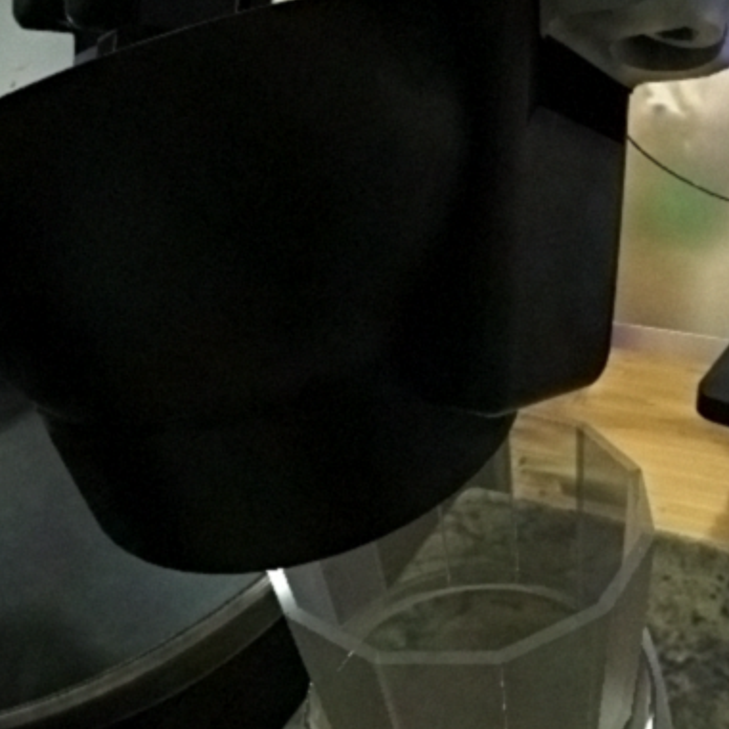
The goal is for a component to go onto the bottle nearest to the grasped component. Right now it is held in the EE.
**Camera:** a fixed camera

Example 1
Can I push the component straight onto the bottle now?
Not yet. Tilt the component's rear end 3.0 degrees right, pivoting on its bottom. Move the component 14 mm right and 9 mm closer to the camera. Then push it straight on.
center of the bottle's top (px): (453, 506)
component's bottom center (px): (296, 410)
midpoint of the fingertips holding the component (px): (310, 366)
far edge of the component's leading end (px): (292, 318)
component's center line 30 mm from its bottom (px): (209, 132)
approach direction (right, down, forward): [0.13, 0.80, 0.58]
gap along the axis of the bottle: 10 mm
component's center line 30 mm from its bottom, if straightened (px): (227, 126)
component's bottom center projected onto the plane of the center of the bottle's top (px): (317, 486)
